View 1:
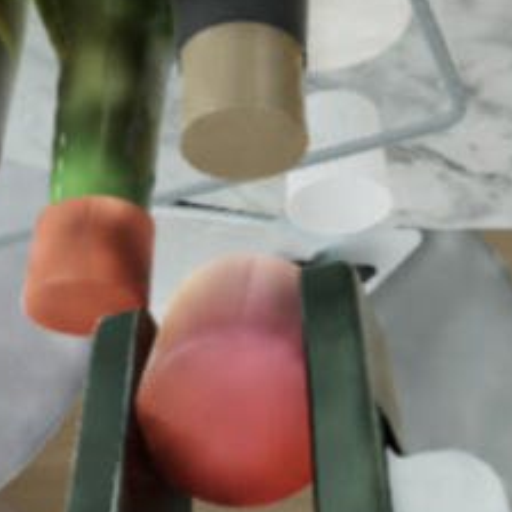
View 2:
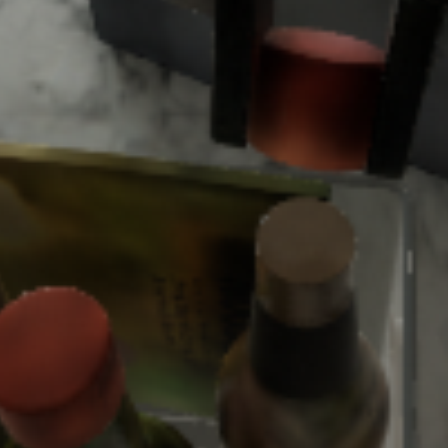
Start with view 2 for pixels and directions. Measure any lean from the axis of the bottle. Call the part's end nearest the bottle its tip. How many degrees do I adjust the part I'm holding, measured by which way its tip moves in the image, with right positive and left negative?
9°
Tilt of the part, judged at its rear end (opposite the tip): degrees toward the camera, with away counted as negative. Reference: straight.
-31°
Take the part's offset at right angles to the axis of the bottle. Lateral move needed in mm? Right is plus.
-1 mm
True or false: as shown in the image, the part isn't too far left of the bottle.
True
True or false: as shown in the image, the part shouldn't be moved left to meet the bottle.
False
